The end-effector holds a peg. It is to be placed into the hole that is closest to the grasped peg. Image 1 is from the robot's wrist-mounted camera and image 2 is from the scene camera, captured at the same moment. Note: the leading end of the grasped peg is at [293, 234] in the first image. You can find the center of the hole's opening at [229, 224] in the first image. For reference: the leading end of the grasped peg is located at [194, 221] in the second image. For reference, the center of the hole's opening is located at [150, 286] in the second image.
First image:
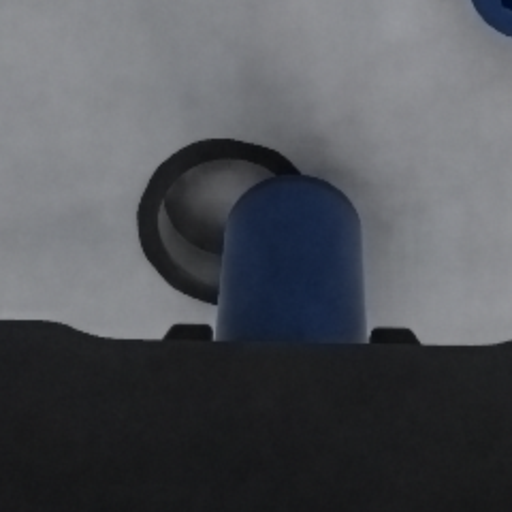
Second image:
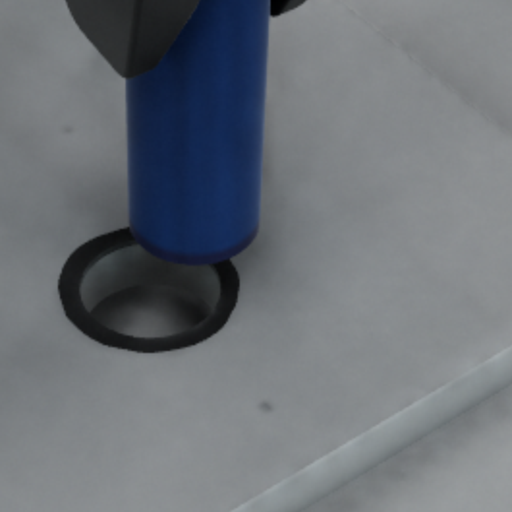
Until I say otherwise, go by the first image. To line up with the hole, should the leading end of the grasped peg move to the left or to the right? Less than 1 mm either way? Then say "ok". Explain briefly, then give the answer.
Leading end at [293, 234], hole at [229, 224]
Gap along the axis ≈ 5.3 mm
Pushed straight in, it lands at [294, 213]
Its miss has a component of 64.2 px to the right
Scale that way ≈ 8.33 px/mm
Offset = 64.2 / 8.33 = 7.7 mm
Answer: left
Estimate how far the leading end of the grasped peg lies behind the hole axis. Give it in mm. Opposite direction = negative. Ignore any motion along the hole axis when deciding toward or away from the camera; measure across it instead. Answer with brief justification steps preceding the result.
The first image: leading end at [293, 234], hole at [229, 224]
The second image: leading end at [194, 221], hole at [150, 286]
Let g be the gap along the axis, d the offset away from the first image's camera, and s the offset to the right in the first image
s ≈ 7.7 mm
In the first image it looks 0.5 mm out along the axis: 0.45 g + 0.89 d - 0.03 s = 0.5
In the second image it looks 7.8 mm out along the axis: 0.71 g - 0.6 d + 0.38 s = 7.8
Solving: g = 5.3 mm, d = -1.9 mm
Answer: -1.9
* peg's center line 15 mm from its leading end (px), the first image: [292, 299]
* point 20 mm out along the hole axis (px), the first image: [221, 307]
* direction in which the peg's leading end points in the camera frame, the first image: [-0.02, -0.30, 0.95]
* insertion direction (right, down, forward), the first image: [-0.02, -0.29, 0.96]
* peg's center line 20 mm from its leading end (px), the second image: [195, 95]
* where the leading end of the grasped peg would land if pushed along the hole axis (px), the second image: [194, 253]
